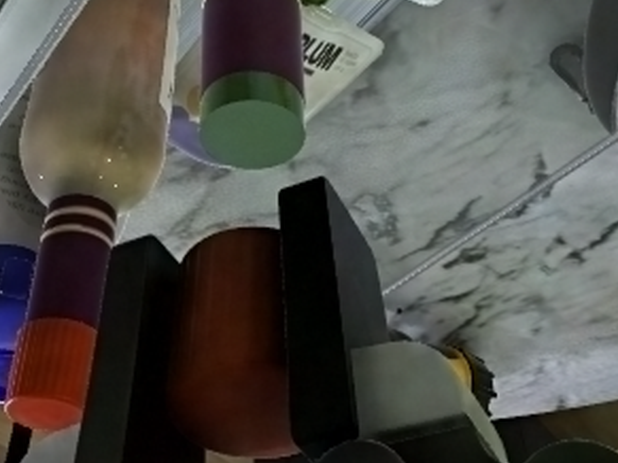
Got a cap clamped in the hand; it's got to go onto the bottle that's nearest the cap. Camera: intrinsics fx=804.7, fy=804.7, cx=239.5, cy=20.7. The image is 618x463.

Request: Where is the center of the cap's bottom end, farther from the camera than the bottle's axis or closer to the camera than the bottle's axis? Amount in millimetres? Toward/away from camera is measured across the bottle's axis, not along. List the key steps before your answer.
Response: Leading end at (255, 278), bottle at (252, 136)
Gap along the axis ≈ 34.9 mm
Pushed straight on, it lands at (254, 108)
Its miss has a component of 27.8 px closer to the camera
Scale that way ≈ 3.51 px/mm
Offset = 27.8 / 3.51 = 7.9 mm
Answer: Closer, 7.9 mm

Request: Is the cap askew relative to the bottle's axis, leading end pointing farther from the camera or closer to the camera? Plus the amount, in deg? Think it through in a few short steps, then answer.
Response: If it were straight, the cap would be seen about 59° from end-on
It's seen about 51° from end-on
Its back end leans 59 - 51 = 8° closer to the camera, so its leading end points farther from the camera
Answer: Farther, 8°
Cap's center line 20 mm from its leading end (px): (254, 401)
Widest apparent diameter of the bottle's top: 106 px
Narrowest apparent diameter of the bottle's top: 70 px
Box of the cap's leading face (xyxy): [178, 224, 333, 326]
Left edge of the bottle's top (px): (198, 136)
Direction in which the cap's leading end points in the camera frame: [0.02, -0.55, 0.83]
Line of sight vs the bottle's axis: 50°
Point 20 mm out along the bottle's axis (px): (252, 225)
